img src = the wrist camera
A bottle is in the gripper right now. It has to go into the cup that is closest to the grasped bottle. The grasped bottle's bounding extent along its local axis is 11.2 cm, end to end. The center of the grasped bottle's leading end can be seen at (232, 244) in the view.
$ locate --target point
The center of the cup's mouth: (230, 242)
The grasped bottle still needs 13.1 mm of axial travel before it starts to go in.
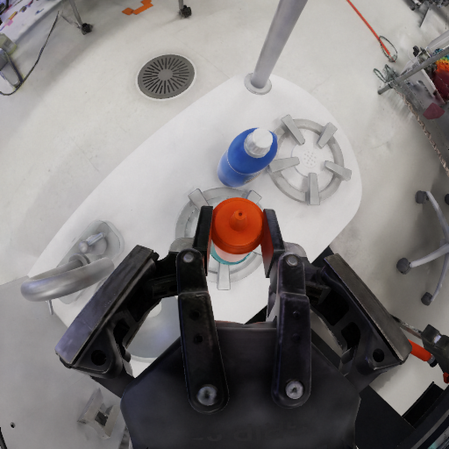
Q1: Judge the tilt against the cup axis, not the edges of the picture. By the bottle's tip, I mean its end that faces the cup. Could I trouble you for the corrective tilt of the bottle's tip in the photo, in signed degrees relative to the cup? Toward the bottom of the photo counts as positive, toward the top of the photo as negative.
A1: -15°

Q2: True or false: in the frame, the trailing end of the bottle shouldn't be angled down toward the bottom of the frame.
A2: False

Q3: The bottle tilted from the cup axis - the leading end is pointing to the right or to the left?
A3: Right

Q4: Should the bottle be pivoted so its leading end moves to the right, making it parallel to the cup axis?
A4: No
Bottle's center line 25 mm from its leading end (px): (233, 240)
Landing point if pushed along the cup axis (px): (230, 242)
